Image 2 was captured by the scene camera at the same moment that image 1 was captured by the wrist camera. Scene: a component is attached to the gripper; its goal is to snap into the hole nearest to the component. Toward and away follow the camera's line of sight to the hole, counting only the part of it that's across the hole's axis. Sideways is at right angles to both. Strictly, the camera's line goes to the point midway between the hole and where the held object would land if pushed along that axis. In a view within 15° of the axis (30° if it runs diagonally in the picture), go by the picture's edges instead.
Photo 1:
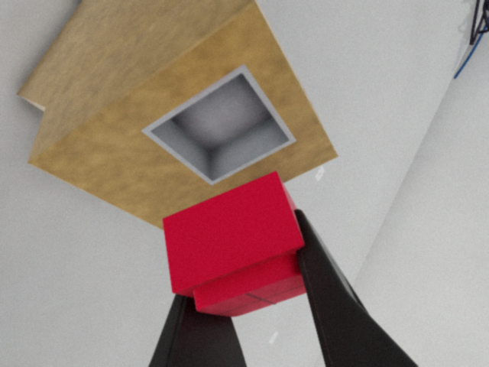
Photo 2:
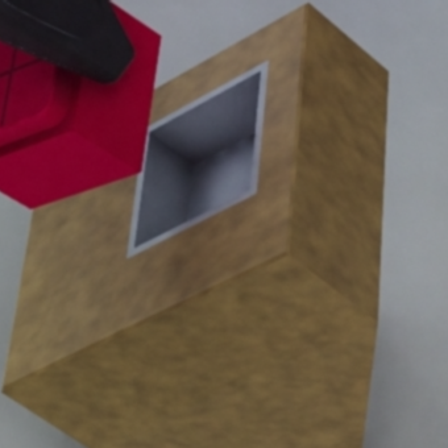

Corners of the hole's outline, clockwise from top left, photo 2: x=149, y=131, x=261, y=70, x=250, y=189, x=133, y=248

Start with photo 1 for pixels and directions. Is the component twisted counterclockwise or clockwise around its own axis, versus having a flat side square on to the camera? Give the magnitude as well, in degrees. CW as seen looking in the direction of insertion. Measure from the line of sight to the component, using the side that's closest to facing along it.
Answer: Counterclockwise, 14°
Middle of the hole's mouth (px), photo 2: x=197, y=159
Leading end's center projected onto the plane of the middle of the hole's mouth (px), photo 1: x=226, y=151

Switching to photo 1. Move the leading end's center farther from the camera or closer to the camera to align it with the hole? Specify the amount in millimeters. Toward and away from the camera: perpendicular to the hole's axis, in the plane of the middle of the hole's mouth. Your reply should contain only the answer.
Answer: Closer, 7 mm
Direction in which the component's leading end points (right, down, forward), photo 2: [0.69, 0.40, 0.60]
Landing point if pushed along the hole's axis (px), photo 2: x=182, y=189
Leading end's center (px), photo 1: x=239, y=216
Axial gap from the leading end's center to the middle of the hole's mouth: 26 mm
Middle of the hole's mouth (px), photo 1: x=224, y=136
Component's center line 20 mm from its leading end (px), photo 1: x=258, y=283
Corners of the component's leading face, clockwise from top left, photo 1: x=161, y=218, x=276, y=170, x=300, y=214, x=213, y=248
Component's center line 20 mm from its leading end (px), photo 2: x=26, y=79
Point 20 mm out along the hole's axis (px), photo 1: x=234, y=184

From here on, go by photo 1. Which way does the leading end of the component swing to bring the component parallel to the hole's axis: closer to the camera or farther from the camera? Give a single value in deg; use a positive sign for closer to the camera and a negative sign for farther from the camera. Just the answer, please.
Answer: -6

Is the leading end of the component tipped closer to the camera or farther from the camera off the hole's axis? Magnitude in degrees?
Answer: Closer, 6°

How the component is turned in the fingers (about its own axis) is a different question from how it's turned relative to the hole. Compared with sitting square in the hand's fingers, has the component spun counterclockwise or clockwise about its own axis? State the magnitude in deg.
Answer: Clockwise, 10°
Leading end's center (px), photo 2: x=95, y=123
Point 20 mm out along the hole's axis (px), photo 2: x=132, y=109

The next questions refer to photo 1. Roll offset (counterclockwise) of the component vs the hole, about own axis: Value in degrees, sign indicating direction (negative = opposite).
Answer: -9

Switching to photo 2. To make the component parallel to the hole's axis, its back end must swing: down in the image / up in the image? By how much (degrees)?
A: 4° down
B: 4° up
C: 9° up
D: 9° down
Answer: B
